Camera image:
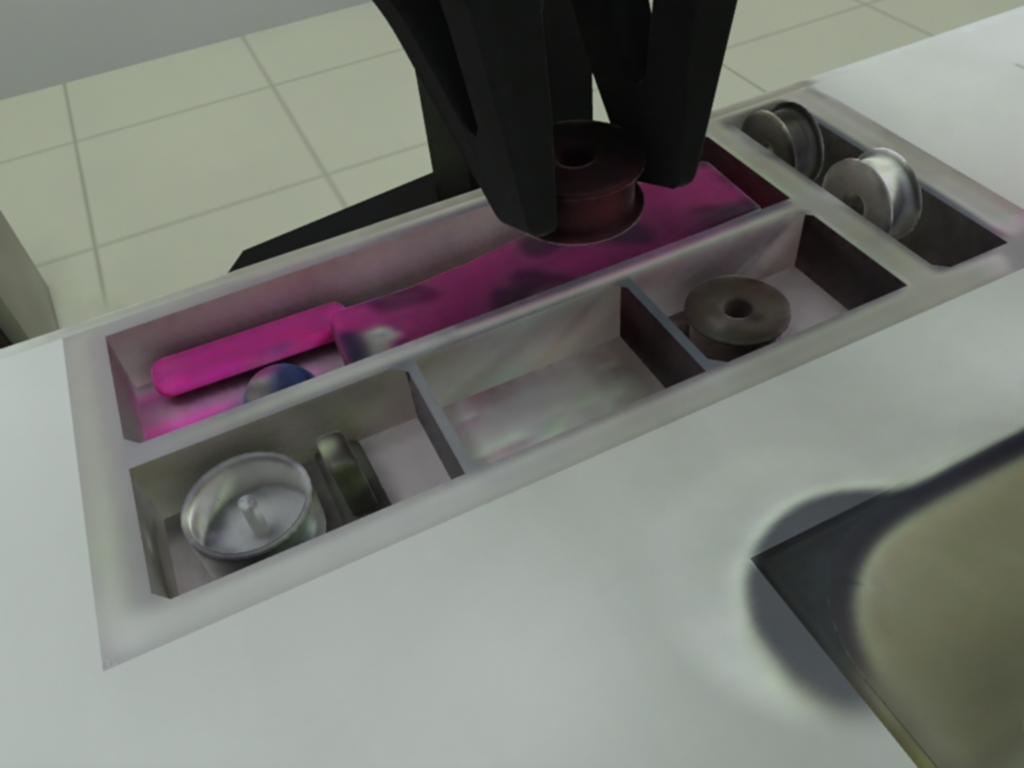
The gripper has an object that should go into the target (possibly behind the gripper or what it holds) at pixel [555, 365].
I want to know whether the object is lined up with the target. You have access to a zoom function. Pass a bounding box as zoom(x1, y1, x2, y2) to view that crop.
zoom(270, 0, 890, 620)
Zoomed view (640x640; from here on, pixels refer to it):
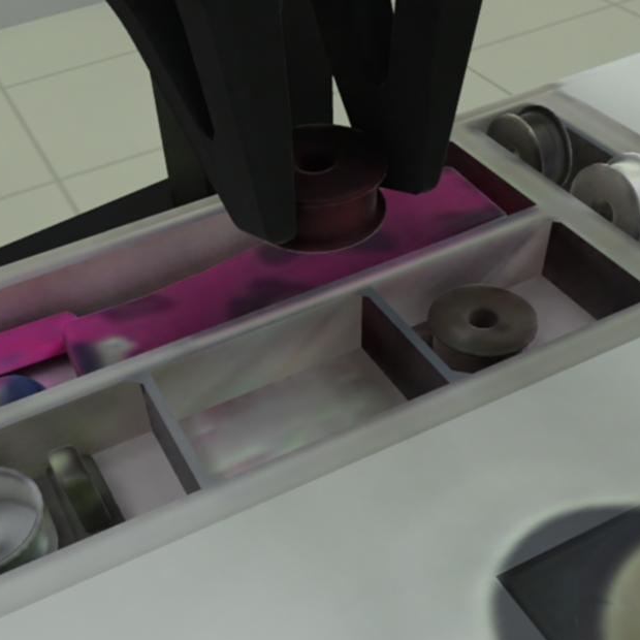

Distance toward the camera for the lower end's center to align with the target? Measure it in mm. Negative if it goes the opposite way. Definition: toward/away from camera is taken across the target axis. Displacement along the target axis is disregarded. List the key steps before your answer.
Lower end at (316, 211), target at (295, 377)
Gap along the axis ≈ 31.8 mm
Pushed straight in, it lands at (321, 363)
Its miss has a component of 12.5 px away from the camera
Scale that way ≈ 4.02 px/mm
Offset = 12.5 / 4.02 = 3.1 mm
=> 3.1

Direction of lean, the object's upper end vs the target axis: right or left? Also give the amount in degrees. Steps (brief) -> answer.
Lower end at (316, 211)
10 mm back along its center line: (314, 151)
If it were straight, that would be at (314, 150)
The difference has a component of 0.4 px right
At about 7.13 px/mm, that's 0.4 / 7.13 = 0.1 mm
Its upper end leans asin(0.1 / 10) = 1° that way, so its lower end points left
=> Right, 1°

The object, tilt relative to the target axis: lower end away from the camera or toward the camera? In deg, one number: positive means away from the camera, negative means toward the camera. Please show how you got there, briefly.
If it were straight, the object would be seen about 56° from end-on
It's seen about 55° from end-on
Its upper end leans 56 - 55 = 1° toward the camera, so its lower end points away from the camera
=> 1

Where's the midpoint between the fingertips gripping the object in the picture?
(337, 211)

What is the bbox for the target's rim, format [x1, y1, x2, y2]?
[147, 289, 450, 484]

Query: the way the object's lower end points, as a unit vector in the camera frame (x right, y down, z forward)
[0.08, 0.68, 0.73]
